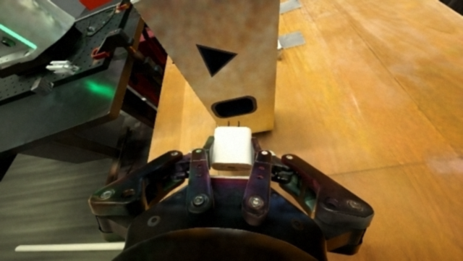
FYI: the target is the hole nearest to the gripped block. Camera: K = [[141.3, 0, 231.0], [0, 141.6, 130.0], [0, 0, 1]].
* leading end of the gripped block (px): (233, 121)
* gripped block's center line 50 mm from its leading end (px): (231, 160)
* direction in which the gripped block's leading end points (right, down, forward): [0.05, -0.85, 0.53]
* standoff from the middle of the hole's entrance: 15.9 mm
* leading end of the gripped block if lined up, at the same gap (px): (235, 119)
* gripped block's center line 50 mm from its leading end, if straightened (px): (237, 161)
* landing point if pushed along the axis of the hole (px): (232, 111)

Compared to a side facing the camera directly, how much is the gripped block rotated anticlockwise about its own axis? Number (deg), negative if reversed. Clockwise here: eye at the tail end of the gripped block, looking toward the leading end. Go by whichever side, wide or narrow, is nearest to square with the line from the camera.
5

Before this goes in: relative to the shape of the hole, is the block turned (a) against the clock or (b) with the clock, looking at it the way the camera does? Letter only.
b

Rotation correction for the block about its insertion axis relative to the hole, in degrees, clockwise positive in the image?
-10

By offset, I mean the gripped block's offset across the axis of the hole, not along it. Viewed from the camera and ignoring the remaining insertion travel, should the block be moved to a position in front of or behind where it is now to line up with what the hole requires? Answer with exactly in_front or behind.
in_front

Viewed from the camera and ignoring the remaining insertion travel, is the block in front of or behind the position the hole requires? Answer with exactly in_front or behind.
behind

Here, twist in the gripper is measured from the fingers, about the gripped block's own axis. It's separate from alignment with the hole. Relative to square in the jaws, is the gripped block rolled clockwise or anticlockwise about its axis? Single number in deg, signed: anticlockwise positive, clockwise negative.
3

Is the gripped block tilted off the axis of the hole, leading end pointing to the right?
yes

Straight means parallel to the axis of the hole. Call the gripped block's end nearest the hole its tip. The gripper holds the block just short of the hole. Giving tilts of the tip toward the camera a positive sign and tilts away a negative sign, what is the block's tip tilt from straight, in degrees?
-6°

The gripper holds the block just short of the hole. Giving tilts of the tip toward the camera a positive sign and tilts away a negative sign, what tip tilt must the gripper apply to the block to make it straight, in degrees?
+6°
